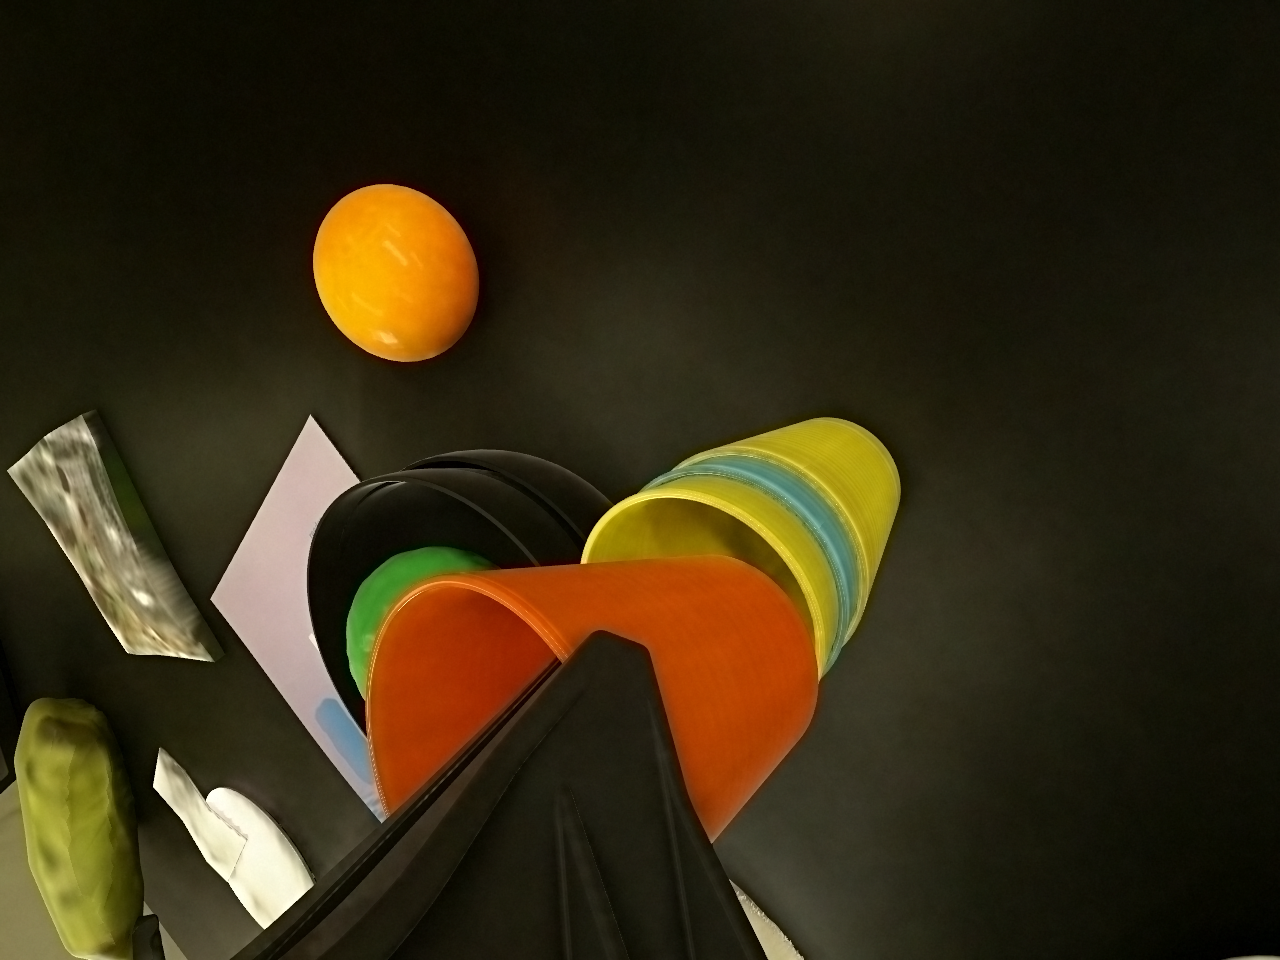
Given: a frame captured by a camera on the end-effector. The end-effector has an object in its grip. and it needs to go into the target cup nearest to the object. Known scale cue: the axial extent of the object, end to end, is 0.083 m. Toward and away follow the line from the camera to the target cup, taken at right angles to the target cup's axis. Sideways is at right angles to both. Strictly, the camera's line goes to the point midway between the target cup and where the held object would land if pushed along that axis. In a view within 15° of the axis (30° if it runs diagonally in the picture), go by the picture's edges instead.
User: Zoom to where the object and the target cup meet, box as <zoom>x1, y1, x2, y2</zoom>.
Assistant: <zoom>460, 150, 1070, 760</zoom>
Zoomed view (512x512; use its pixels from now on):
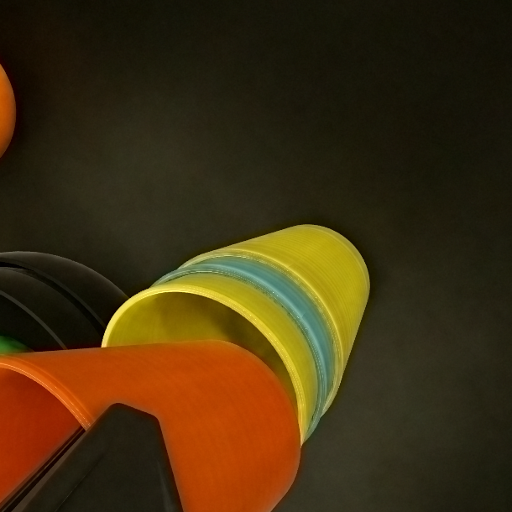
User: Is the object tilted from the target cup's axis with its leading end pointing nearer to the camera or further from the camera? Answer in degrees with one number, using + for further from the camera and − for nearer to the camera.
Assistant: 3
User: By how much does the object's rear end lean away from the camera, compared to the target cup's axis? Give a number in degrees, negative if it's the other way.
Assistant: -3
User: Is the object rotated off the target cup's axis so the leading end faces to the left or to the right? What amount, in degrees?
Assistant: Right, 14 degrees
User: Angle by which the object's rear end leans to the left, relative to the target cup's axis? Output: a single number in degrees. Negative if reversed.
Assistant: 14
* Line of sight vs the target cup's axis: 41 degrees
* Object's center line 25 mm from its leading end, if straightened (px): [186, 467]
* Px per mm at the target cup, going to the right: 3.0
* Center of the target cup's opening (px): [194, 393]
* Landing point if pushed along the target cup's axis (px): [240, 407]
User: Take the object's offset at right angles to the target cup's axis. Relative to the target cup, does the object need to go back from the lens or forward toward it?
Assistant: Back from the lens, 10 mm.
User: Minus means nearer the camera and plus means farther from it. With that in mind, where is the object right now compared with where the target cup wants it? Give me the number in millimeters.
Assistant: -10 mm
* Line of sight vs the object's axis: 39 degrees
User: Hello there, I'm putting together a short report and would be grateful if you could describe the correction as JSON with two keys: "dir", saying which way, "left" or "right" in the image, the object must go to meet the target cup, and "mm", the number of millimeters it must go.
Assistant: {"dir": "left", "mm": 14}
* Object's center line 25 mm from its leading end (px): [175, 449]
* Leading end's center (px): [224, 424]
